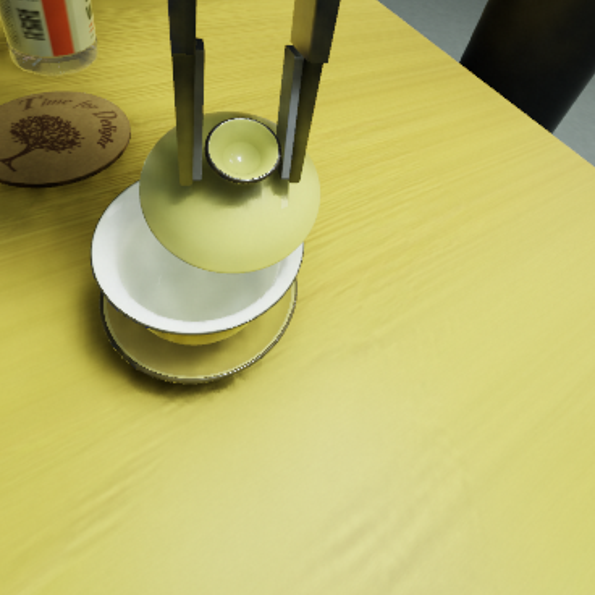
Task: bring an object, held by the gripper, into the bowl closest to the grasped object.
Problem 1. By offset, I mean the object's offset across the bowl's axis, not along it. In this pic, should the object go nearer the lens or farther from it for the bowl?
Nearer
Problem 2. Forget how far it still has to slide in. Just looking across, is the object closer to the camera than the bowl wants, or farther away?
farther away
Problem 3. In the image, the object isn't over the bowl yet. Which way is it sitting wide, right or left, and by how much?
Right, 11.5 mm
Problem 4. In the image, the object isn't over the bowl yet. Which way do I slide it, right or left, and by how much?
Left, 11.5 mm
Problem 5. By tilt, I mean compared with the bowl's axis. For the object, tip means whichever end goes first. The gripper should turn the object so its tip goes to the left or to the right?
So the tip goes to the right.
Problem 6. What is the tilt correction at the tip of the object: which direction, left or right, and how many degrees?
Right, 2.9°
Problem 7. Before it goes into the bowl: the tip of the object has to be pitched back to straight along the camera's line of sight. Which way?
Toward the lens
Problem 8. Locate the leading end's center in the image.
(234, 185)
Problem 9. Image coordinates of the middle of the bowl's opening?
(203, 234)
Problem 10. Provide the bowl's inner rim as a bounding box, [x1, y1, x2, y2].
[96, 166, 298, 328]
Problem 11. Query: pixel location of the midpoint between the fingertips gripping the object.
(239, 169)
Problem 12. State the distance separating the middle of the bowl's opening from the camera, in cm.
20.9 cm
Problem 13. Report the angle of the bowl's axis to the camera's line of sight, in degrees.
36.5°
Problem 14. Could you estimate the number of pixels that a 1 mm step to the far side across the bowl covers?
1.8
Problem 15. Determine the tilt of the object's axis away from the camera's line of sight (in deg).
26.4°
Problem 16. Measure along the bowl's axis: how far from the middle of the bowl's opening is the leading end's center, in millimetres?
25.4 mm
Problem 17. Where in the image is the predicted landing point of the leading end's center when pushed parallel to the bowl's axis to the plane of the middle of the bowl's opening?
(230, 222)
